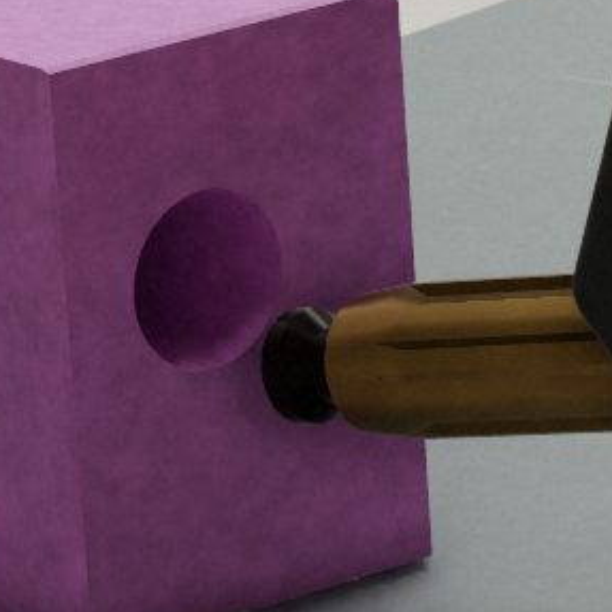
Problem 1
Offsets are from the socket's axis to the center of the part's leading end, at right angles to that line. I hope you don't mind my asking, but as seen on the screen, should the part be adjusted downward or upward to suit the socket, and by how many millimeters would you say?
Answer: Upward, 3.9 mm
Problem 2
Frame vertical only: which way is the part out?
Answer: Toward the bottom
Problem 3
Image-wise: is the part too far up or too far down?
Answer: Too far down
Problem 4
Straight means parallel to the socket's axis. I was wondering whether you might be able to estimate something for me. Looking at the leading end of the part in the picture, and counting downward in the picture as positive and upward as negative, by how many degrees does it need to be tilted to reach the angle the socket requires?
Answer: -14°
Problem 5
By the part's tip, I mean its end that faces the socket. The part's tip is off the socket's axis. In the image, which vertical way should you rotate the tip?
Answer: Up
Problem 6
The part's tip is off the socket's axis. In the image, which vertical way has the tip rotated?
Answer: Down
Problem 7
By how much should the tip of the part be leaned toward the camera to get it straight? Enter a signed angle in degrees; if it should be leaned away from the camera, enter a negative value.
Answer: -5°
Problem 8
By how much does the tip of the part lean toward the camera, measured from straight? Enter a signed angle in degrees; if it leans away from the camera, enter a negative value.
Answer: 5°
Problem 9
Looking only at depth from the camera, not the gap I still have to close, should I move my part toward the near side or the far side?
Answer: Toward the near side.
